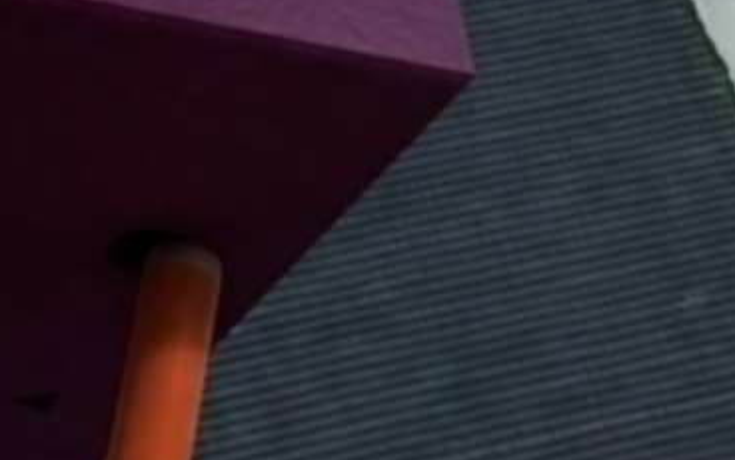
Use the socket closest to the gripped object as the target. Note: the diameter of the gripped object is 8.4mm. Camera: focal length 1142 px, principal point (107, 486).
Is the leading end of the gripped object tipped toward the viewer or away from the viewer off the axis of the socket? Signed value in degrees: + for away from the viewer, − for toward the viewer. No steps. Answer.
+2
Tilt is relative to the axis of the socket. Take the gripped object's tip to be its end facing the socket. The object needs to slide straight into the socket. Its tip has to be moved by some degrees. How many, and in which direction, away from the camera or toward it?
2 degrees, toward the camera.
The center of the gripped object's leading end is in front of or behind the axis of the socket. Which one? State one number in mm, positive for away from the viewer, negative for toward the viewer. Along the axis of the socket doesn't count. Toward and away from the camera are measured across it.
-1
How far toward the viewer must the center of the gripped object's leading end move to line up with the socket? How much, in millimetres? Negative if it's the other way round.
-1
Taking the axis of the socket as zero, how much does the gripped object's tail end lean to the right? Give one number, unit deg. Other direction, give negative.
-15
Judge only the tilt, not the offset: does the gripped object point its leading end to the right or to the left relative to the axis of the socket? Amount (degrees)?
15 degrees right
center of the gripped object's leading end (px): (184, 262)
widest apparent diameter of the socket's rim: 85 px
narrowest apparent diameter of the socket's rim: 44 px
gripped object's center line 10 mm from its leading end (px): (169, 343)
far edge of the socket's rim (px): (151, 272)
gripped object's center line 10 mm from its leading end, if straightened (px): (194, 345)
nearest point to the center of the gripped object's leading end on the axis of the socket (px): (150, 272)
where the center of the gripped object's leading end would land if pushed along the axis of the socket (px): (181, 240)
